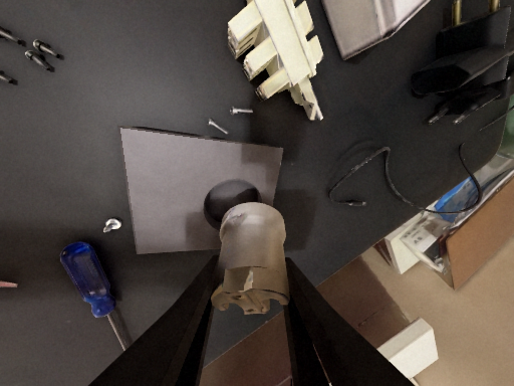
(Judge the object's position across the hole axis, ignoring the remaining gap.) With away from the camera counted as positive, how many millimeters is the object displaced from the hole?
10 mm
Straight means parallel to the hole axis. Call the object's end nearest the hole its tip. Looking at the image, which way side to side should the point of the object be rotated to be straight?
Left
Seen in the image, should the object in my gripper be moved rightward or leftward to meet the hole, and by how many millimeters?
Leftward, 8 mm
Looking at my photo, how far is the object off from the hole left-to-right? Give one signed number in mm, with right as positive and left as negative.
+8 mm
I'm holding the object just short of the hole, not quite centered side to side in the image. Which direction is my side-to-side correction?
Leftward.
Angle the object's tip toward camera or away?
away
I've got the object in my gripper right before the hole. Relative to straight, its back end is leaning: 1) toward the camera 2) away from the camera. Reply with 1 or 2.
2
